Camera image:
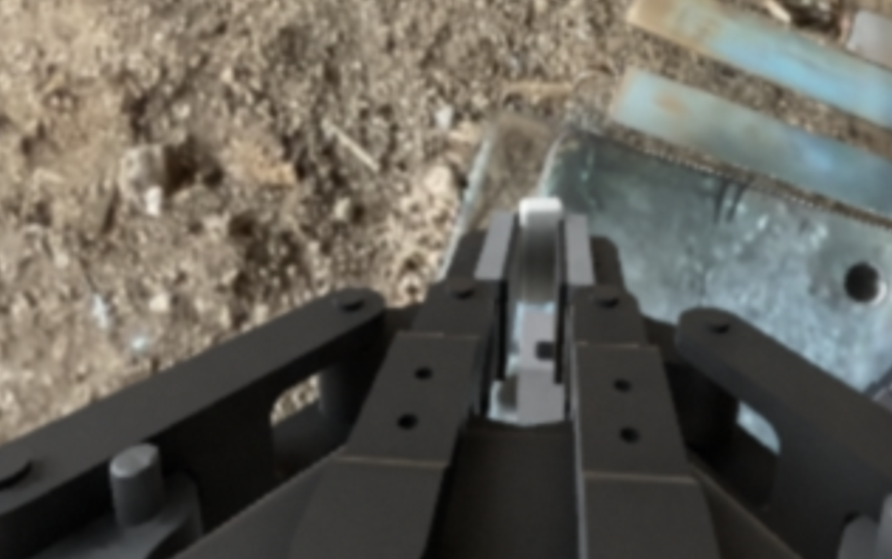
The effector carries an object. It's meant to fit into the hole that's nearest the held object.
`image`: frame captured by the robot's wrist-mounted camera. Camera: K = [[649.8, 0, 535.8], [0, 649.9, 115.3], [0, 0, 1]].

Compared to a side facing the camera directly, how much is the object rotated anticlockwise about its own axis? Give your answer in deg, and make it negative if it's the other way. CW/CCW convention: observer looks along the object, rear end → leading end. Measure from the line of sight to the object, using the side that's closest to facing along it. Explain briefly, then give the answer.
Across its leading end, its midline runs from [518, 300] to [557, 297]
Square to the camera, that would run from [518, 297] to [557, 299]
So it's rolled about 12° anticlockwise
So: +12
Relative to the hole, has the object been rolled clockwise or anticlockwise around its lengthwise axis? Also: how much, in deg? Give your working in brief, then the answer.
Across its leading end, its midline runs from [518, 300] to [557, 297]
Matched to the hole, that would run from [518, 297] to [557, 299]
So it's rolled about 12° anticlockwise
So: 12 degrees anticlockwise
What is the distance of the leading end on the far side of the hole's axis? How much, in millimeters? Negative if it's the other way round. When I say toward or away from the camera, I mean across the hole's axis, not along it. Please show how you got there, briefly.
Leading end at [538, 298], hole at [556, 351]
Gap along the axis ≈ 25.7 mm
Pushed straight in, it lands at [534, 376]
Its miss has a component of 27.1 px nearer to the camera
Scale that way ≈ 2.71 px/mm
Offset = 27.1 / 2.71 = 10.0 mm
So: -10.0
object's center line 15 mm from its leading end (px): [540, 248]
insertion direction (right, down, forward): [-0.04, 0.92, 0.39]
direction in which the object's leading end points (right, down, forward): [-0.03, 0.92, 0.39]
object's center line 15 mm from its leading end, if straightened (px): [540, 248]
